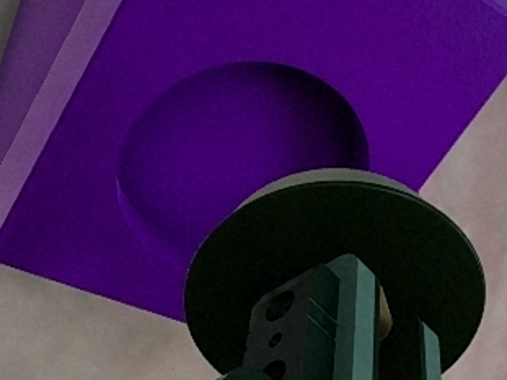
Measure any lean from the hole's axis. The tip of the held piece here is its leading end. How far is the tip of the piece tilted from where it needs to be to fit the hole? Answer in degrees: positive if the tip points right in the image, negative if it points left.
+12°
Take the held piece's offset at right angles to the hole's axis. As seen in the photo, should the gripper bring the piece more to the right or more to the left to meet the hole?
It should bring it more to the left.
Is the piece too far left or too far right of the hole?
right
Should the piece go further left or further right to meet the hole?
left
